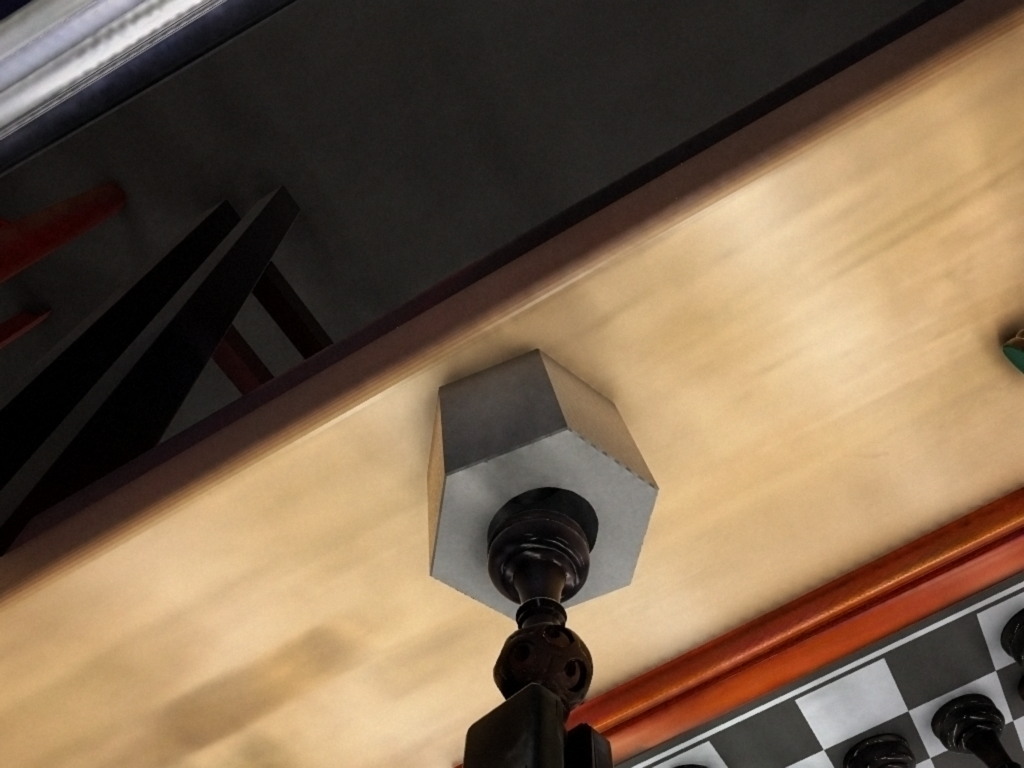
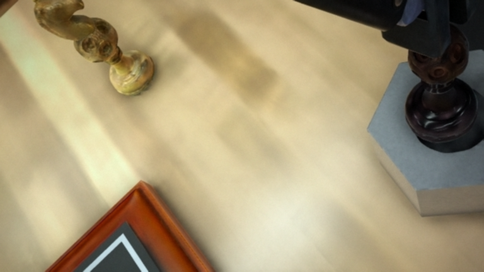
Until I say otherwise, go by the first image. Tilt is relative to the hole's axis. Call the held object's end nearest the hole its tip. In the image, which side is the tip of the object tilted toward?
Right
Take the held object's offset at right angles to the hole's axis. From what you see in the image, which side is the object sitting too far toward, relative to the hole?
The left
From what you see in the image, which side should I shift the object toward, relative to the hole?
The right
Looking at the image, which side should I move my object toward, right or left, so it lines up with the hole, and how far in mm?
Right, 2 mm
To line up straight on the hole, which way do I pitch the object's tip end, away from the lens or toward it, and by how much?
Toward the lens, 2°
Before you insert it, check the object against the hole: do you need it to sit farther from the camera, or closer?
Closer
